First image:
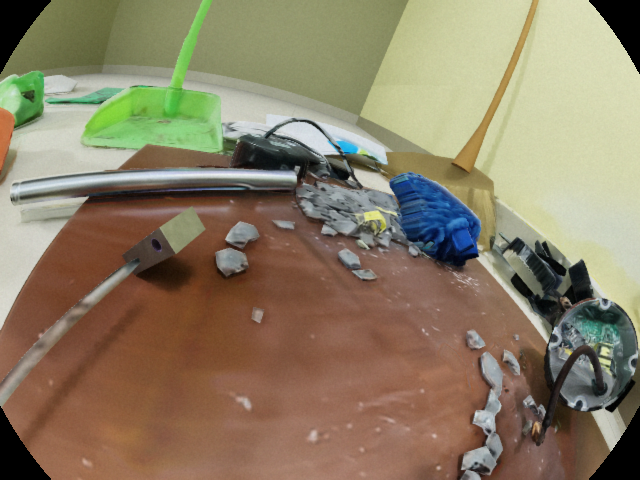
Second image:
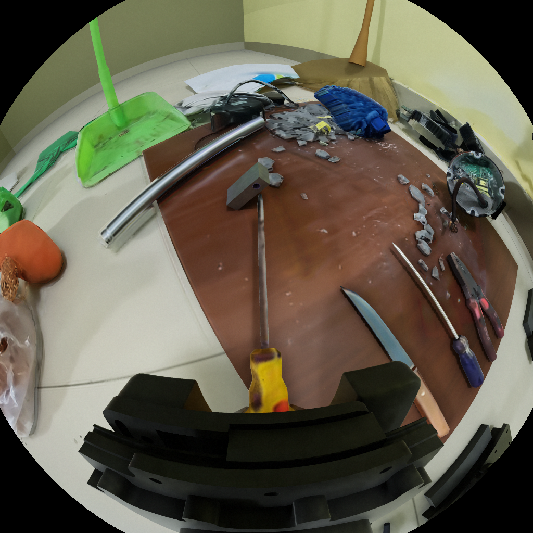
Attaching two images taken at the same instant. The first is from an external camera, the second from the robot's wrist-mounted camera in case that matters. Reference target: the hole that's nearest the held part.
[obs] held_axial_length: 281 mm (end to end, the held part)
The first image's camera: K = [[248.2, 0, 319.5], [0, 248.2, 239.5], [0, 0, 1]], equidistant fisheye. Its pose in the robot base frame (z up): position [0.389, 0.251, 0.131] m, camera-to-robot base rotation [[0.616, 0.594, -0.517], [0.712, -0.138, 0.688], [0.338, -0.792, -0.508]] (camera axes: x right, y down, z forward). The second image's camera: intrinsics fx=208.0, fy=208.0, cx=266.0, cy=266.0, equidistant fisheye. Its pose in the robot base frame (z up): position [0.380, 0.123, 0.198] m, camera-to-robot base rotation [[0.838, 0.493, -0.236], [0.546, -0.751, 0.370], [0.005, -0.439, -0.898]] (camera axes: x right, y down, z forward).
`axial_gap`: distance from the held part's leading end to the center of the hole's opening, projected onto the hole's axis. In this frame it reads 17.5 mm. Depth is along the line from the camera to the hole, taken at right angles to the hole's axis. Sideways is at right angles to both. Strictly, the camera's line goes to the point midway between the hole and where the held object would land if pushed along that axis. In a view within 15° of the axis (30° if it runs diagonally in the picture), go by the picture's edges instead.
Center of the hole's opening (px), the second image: (256, 186)
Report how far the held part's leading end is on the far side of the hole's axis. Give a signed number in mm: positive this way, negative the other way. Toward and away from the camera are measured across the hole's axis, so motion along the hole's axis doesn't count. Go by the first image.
-4.3
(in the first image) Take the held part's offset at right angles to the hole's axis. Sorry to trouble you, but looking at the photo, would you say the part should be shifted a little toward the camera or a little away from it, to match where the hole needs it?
away
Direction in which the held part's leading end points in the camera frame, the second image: [-0.06, -0.91, 0.41]
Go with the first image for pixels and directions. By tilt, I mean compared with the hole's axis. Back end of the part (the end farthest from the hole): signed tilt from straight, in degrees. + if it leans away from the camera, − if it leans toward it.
2°
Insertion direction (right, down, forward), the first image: [0.19, -0.47, 0.86]
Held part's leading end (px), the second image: (260, 194)
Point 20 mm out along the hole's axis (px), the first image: (132, 264)
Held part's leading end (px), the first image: (138, 260)
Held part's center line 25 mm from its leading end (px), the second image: (261, 212)
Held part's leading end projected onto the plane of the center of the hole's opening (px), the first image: (160, 243)
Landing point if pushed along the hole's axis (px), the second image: (259, 184)
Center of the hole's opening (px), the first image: (156, 245)
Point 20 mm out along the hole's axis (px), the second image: (257, 198)
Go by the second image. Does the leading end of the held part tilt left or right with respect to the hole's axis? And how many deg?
1° right
